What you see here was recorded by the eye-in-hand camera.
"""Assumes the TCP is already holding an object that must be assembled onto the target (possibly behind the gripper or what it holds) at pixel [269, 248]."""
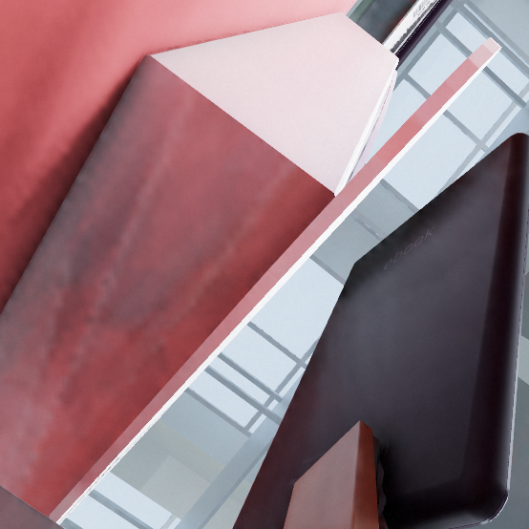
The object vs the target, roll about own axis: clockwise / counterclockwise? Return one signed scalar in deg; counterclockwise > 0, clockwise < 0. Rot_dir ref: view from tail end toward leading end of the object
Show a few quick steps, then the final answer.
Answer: Across its leading end, its midline runs from (301, 372) to (503, 241)
Matched to the target, that would run from (291, 398) to (502, 216)
So it's rolled about 15° counterclockwise
Final answer: 15
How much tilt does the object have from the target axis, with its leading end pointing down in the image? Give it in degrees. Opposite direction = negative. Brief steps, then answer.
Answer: Leading end at (382, 319)
10 mm back along its center line: (402, 336)
If it were straight, that would be at (403, 336)
The difference has a component of 0.0 px down in the image
At about 2.73 px/mm, that's 0.0 / 2.73 = 0.0 mm
Its tail end leans asin(0.0 / 10) = 0° that way
Final answer: 0
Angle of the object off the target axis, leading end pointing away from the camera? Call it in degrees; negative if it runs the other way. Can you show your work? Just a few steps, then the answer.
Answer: Leading end at (382, 319)
10 mm back along its center line: (402, 336)
If it were straight, that would be at (403, 336)
The difference has a component of 0.2 px away from the camera
At about 1.02 px/mm, that's 0.2 / 1.02 = 0.2 mm
Its tail end leans asin(0.2 / 10) = 1° that way, so its leading end points towards the camera
Final answer: -1
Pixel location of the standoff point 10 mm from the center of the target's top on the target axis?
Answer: (292, 266)
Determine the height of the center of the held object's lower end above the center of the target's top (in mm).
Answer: 48.5 mm
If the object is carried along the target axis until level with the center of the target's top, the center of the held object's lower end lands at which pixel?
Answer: (278, 235)
